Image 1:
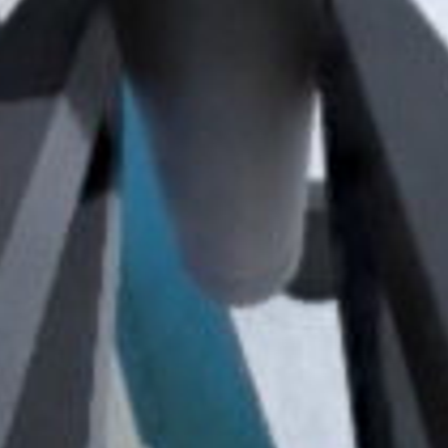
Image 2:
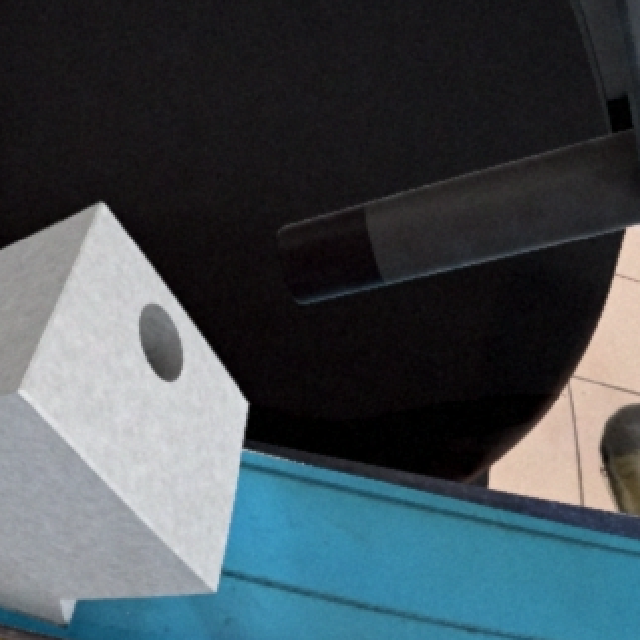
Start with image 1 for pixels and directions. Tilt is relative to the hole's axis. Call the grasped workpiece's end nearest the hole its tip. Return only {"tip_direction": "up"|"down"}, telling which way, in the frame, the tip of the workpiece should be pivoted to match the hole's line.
{"tip_direction": "up"}

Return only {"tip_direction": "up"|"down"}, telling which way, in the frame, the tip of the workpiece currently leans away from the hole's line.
{"tip_direction": "down"}

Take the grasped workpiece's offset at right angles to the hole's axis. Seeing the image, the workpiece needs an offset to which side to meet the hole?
The right

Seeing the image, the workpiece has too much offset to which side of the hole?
The left

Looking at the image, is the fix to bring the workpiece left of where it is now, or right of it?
The fix is to bring it right.

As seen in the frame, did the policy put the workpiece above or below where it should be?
Below
